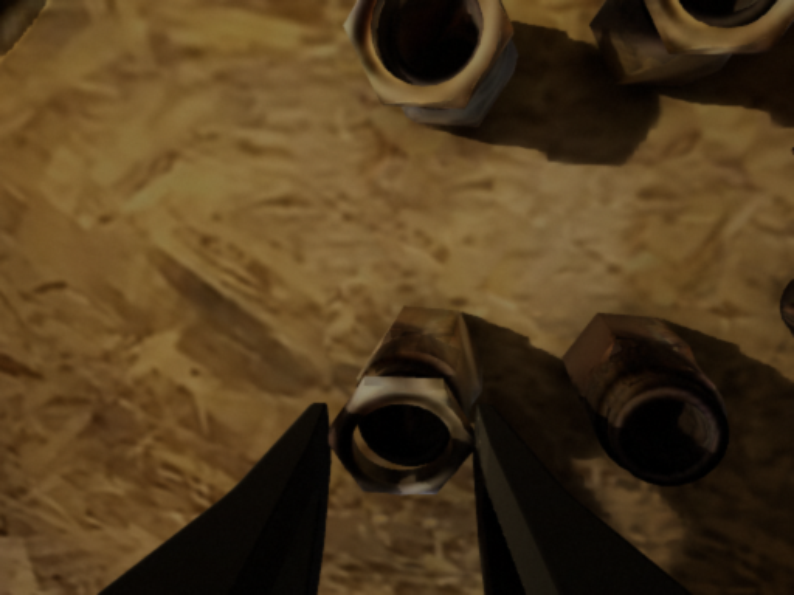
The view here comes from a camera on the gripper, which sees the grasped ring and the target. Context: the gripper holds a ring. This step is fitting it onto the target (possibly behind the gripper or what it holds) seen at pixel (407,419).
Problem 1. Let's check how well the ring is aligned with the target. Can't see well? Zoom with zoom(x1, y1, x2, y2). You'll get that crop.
zoom(240, 300, 470, 530)
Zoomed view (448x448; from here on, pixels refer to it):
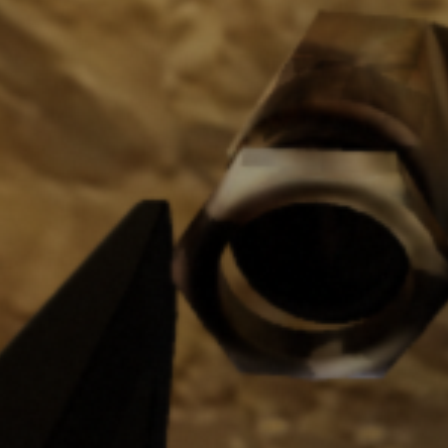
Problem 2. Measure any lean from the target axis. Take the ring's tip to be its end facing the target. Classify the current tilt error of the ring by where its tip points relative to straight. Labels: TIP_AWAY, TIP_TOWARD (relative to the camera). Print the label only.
TIP_TOWARD
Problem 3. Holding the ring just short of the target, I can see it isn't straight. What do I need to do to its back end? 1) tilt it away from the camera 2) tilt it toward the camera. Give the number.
2
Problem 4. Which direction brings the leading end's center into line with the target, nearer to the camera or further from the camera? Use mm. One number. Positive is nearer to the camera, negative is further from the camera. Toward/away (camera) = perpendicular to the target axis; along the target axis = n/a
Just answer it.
0
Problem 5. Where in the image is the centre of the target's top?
(325, 232)
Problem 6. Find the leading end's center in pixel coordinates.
(315, 256)
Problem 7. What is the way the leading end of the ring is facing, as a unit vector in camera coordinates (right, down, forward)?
[0.02, -0.43, 0.90]
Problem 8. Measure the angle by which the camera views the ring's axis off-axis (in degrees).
38
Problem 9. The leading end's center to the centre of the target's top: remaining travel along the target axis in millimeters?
5 mm
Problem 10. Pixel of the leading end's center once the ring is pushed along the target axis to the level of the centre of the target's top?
(322, 234)
